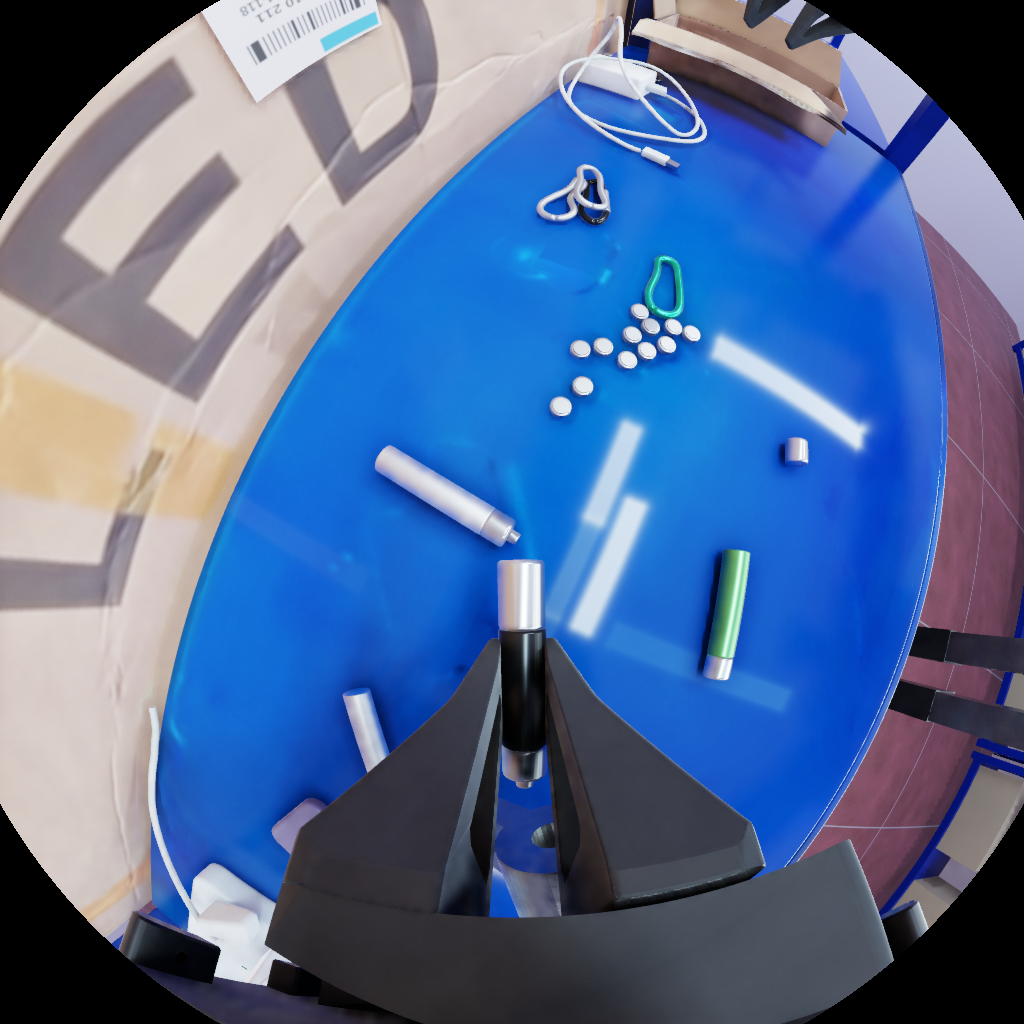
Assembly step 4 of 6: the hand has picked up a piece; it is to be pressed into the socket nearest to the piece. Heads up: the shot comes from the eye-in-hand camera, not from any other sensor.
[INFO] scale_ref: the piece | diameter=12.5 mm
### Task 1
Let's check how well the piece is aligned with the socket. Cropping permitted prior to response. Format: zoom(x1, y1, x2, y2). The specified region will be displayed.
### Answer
zoom(390, 640, 680, 930)
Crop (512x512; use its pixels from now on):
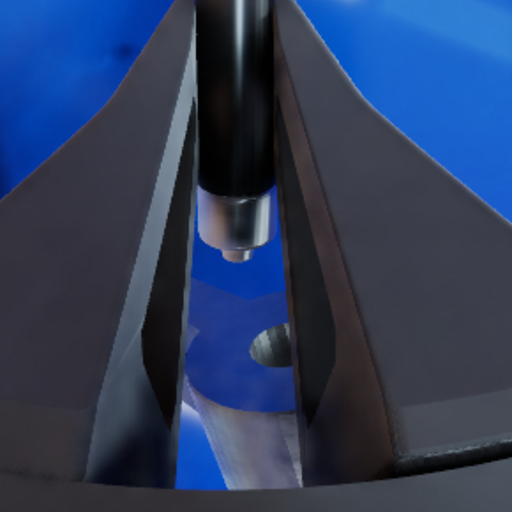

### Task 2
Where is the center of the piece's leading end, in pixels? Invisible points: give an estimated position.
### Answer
(237, 256)

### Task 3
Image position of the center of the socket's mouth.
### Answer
(287, 344)

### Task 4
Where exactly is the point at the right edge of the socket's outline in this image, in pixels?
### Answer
(325, 333)

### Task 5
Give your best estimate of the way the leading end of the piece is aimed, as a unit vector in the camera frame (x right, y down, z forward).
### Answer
[0.02, 0.99, -0.14]

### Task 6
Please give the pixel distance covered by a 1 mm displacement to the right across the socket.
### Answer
5.8

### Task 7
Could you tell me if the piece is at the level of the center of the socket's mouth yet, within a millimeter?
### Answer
no

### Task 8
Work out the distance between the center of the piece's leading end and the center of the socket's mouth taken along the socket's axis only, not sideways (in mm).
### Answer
22.1

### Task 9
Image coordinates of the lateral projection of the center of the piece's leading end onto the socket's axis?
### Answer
(261, 247)

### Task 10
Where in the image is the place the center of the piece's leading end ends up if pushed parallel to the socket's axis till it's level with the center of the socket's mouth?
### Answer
(265, 353)

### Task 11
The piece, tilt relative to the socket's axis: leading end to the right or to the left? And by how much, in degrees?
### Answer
12 degrees left

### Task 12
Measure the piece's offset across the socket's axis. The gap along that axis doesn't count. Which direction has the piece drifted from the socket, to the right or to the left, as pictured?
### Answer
It has drifted to the left.

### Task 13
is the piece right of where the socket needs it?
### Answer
no
